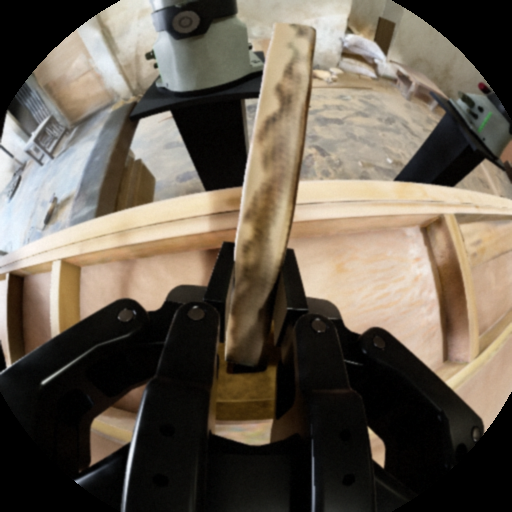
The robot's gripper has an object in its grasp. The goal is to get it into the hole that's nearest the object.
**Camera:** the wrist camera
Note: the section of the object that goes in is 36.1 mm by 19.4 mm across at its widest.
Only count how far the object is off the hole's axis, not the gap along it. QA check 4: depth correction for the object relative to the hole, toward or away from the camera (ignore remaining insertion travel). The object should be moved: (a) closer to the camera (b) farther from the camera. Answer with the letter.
a

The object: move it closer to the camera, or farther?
Closer

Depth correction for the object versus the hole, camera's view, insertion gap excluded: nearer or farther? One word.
nearer

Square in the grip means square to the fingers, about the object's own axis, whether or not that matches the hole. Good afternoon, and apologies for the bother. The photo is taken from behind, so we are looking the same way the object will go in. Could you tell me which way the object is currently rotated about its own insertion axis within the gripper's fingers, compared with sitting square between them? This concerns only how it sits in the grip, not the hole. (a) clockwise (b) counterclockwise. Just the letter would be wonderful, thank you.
a

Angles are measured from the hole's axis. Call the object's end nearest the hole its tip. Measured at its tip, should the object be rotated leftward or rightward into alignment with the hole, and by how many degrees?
Rightward, 15°

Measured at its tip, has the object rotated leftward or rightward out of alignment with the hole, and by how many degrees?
Leftward, 15°

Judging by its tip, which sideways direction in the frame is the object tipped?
Left

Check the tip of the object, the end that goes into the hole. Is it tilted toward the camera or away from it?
Away from it

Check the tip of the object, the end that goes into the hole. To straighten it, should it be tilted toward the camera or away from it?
Toward the camera

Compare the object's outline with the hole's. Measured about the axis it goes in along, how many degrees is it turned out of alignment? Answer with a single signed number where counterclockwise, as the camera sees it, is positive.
-6 degrees

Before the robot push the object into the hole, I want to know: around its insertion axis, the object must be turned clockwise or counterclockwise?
Counterclockwise

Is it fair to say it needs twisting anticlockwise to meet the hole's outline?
Yes
